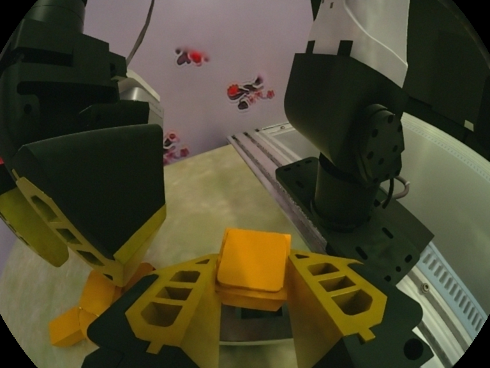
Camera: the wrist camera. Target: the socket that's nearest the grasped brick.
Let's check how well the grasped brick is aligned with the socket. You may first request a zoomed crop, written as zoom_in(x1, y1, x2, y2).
zoom_in(170, 190, 320, 340)
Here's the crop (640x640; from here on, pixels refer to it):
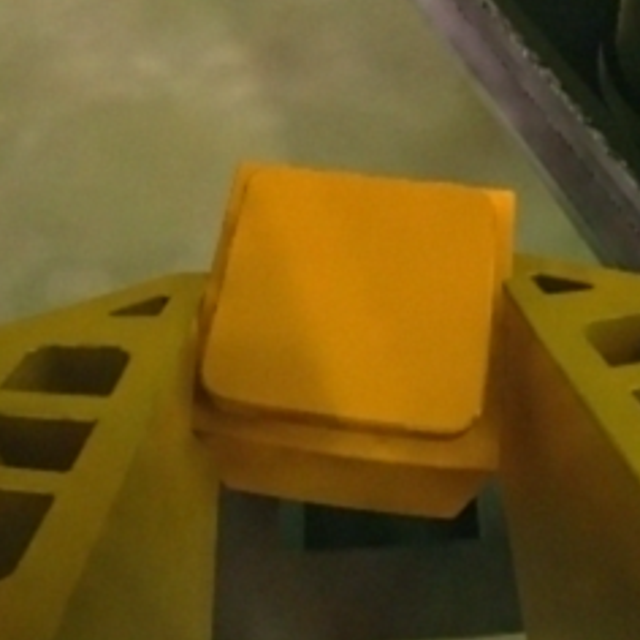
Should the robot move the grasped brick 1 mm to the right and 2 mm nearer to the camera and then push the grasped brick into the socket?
No. Swing the grasped brick's rear end 4° to the left and 8° further from the camera, pivoting on its bottom. Turn it 10° anticlockwise, as seen from its rear end. Then make that move, and guide it straight in.
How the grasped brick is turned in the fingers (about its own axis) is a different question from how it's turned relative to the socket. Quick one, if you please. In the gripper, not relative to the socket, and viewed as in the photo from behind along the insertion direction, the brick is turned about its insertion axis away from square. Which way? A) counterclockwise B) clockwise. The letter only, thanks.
B
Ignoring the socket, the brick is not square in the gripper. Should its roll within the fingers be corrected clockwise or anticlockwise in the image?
Anticlockwise
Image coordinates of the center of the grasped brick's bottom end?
(356, 401)
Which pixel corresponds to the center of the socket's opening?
(377, 454)
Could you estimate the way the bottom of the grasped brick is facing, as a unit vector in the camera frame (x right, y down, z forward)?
[0.04, 0.71, 0.71]
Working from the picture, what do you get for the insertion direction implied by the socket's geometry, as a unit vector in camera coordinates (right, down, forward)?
[0.15, 0.77, 0.61]
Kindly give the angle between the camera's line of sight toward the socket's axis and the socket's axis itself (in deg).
18°
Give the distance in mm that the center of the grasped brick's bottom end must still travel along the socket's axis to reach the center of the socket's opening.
20 mm
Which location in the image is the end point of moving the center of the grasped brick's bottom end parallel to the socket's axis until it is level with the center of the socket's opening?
(370, 444)
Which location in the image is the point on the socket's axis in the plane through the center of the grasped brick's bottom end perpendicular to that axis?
(364, 413)
